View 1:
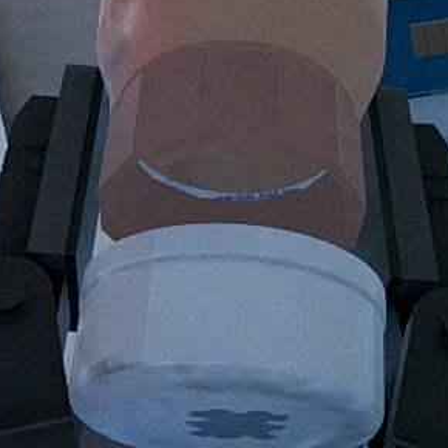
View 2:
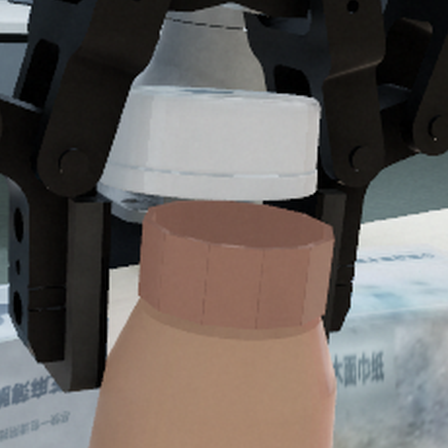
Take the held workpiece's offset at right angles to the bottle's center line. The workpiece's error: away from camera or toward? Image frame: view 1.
Away from the camera.

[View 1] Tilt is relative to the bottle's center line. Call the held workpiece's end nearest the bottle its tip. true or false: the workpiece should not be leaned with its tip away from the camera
false

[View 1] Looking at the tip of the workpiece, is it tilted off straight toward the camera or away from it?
Toward

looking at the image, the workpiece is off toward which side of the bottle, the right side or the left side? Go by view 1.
the right side

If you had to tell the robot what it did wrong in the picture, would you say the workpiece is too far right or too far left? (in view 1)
I'd say it's too far right.
